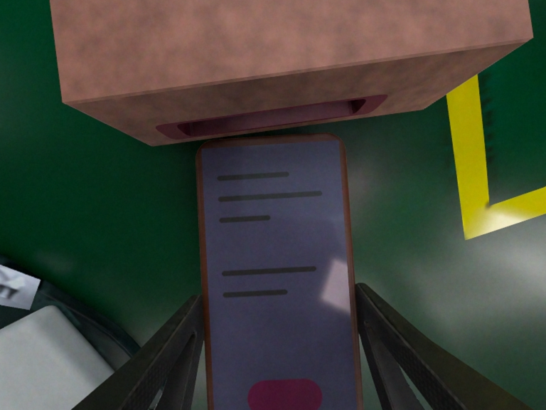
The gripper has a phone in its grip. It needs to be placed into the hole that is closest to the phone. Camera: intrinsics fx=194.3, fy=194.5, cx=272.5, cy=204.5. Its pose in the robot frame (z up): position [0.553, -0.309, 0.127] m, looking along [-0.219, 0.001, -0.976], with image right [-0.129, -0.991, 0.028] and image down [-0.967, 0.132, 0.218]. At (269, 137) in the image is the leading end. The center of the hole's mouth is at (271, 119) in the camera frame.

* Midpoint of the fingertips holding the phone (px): (278, 296)
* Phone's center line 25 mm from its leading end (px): (272, 187)
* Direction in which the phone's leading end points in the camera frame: [-0.06, -1.00, 0.03]
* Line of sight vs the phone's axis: 69°
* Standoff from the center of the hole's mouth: 2.9 mm
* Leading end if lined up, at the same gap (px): (272, 125)
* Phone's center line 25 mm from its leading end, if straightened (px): (276, 186)
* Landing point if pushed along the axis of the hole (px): (268, 132)
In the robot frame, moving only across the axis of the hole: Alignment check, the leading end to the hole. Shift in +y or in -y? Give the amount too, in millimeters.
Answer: -y, 1.6 mm
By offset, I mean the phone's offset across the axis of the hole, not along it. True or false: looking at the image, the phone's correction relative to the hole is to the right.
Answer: True
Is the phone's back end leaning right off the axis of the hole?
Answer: No
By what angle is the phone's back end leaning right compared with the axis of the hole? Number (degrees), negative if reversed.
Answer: -4
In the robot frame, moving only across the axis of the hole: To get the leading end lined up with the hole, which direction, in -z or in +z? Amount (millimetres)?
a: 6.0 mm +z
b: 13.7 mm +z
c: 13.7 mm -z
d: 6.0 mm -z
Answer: b
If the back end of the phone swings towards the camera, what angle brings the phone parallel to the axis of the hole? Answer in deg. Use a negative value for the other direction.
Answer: -1
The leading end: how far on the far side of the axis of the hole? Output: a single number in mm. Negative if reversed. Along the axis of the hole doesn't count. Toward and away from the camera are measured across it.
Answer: 14.0
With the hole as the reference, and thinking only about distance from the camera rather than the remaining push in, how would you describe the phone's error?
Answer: Further from the camera than the target
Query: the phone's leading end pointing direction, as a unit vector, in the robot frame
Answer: [0.97, -0.07, -0.25]
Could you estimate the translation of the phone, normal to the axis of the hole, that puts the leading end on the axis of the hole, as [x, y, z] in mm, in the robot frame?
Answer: [3.2, -1.6, 13.7]
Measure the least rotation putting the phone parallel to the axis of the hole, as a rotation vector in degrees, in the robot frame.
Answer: [1, -1, 4]
